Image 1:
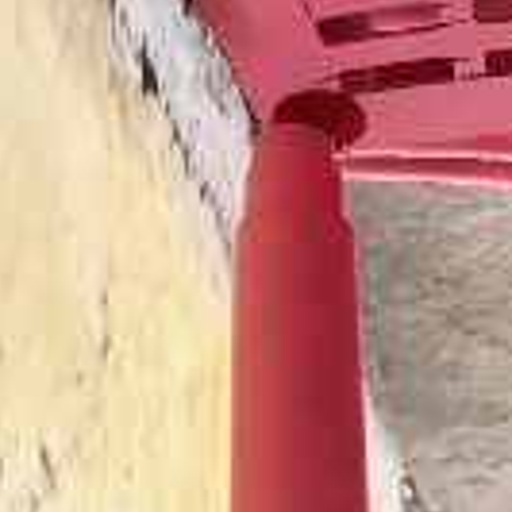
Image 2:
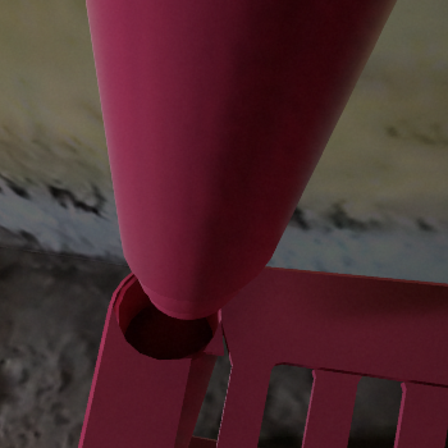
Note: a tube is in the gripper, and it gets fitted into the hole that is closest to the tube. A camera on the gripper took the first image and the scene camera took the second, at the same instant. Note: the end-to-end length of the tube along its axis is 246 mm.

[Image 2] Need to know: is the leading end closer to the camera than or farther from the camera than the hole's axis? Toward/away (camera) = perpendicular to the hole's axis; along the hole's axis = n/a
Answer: Farther

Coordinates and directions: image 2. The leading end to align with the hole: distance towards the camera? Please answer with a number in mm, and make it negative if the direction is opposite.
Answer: 4.2

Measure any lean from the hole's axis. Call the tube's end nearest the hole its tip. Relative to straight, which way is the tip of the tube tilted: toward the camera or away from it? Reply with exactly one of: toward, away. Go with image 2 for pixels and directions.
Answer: away

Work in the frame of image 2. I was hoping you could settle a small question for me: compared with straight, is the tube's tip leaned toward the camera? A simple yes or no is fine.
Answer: No

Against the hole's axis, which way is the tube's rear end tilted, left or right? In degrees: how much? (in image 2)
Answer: 0°
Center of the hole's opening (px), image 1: (318, 120)
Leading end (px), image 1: (292, 150)
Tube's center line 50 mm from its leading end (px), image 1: (296, 346)
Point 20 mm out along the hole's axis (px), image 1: (316, 189)
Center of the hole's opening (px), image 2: (168, 313)
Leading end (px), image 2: (190, 276)
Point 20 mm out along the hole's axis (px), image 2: (169, 278)
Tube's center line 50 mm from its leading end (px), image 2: (209, 152)
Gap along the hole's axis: 10.7 mm
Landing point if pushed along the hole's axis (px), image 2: (188, 295)
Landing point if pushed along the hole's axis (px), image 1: (294, 114)

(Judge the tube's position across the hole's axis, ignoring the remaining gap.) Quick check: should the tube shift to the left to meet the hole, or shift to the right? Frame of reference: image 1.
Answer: It should shift to the right.
